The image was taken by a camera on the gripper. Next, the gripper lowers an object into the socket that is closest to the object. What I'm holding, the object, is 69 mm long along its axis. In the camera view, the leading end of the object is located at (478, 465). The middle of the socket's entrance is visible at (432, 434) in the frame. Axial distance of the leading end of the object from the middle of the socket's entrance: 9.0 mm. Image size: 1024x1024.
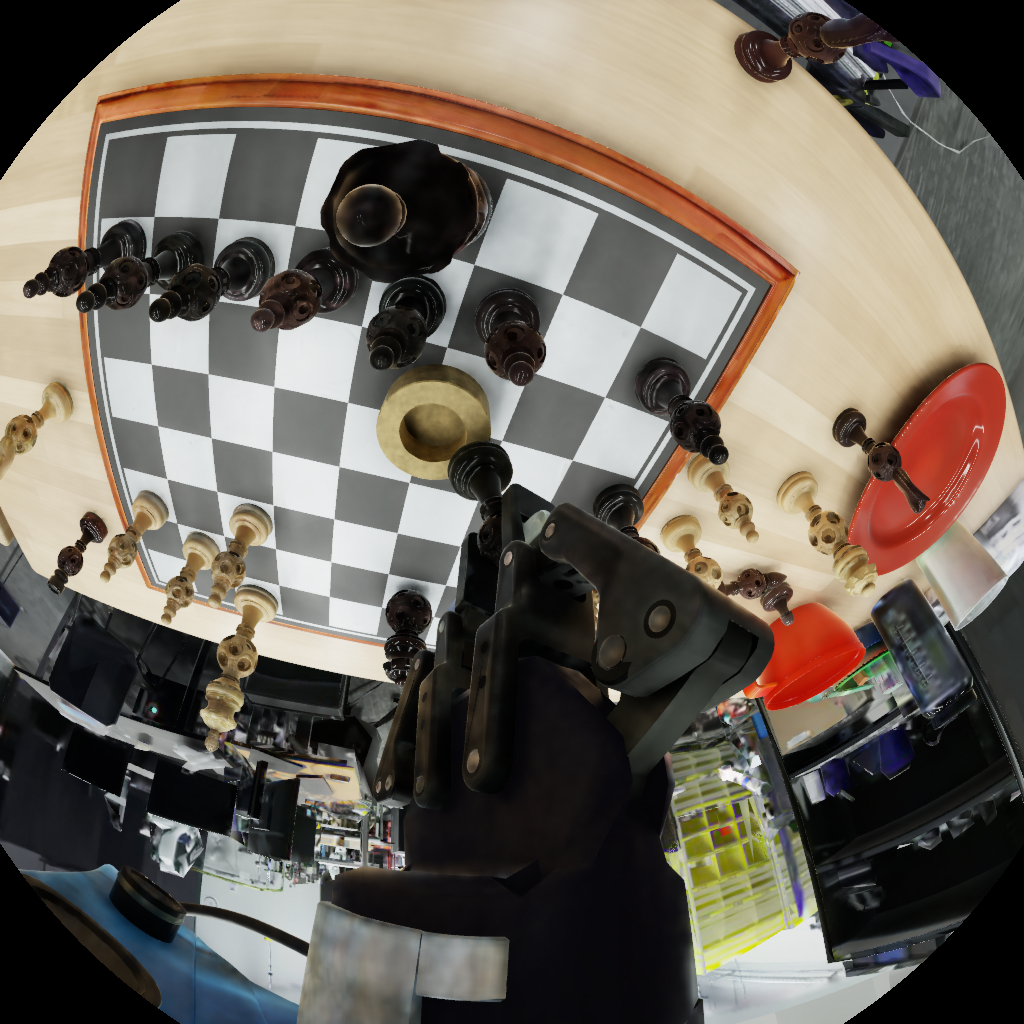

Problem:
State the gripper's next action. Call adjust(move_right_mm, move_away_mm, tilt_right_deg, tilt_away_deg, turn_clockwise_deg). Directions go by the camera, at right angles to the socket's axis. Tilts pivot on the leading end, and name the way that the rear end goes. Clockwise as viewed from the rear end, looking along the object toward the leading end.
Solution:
adjust(-21.0, -9.6, -14, -4, 0)
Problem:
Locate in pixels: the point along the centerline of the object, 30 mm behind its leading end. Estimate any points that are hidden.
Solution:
(496, 513)
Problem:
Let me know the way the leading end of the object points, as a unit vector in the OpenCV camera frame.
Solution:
[-0.29, -0.70, 0.65]
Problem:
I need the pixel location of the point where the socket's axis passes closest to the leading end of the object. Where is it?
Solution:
(431, 444)
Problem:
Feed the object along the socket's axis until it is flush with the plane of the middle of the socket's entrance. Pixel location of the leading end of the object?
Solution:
(478, 454)
